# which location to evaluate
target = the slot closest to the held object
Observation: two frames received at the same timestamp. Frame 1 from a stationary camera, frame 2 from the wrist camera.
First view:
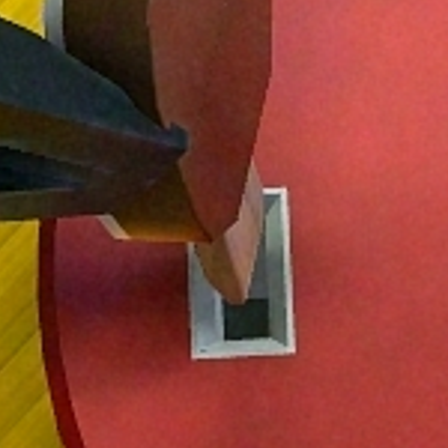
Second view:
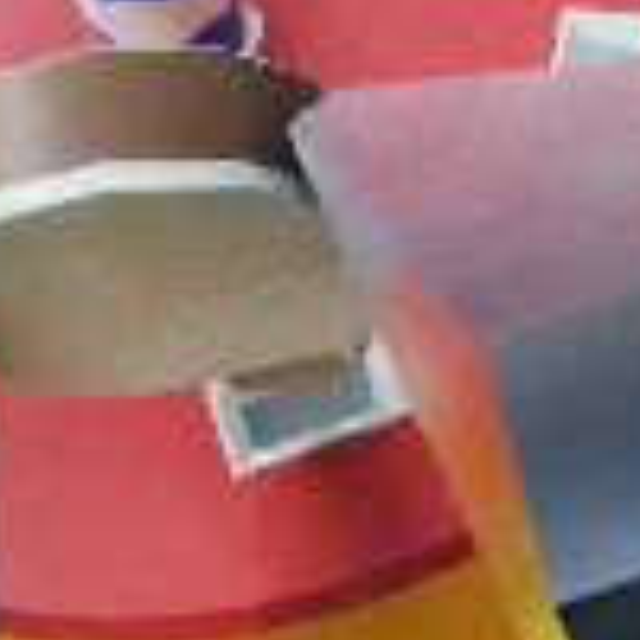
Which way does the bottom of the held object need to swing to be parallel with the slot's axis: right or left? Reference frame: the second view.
Left

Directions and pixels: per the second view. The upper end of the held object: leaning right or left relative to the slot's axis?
Left

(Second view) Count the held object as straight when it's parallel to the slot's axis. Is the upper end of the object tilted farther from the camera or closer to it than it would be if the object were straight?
closer

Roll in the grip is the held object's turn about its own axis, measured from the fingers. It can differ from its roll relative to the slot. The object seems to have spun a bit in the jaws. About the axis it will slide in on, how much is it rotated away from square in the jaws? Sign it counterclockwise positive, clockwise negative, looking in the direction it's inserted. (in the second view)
-10°

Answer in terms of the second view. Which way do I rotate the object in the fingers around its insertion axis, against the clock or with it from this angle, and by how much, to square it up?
Against the clock, 10°

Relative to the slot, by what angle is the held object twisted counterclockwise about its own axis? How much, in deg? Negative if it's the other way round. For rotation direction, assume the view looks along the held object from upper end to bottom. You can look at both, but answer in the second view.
-12

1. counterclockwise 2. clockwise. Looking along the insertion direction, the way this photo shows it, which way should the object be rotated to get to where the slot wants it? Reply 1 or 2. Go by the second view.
1
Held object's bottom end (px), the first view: (245, 265)
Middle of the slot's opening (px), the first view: (239, 272)
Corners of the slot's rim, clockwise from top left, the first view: (199, 204), (273, 200), (280, 341), (205, 345)
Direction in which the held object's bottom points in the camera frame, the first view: [0.19, 0.59, 0.78]
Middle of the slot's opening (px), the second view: (307, 398)
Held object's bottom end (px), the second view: (307, 373)
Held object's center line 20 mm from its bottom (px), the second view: (215, 299)
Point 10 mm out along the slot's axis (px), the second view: (289, 336)
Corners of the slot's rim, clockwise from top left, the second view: (221, 392), (369, 339), (395, 404), (243, 459)
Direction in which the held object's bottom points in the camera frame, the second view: [0.28, 0.33, 0.90]
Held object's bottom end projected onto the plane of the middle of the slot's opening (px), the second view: (312, 389)
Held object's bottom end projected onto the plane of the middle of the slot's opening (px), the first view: (247, 278)

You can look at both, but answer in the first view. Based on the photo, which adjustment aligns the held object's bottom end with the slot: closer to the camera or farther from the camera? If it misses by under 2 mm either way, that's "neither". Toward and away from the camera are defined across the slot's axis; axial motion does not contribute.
neither

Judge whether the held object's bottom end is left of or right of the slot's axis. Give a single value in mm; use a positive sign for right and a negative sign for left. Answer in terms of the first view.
0.5
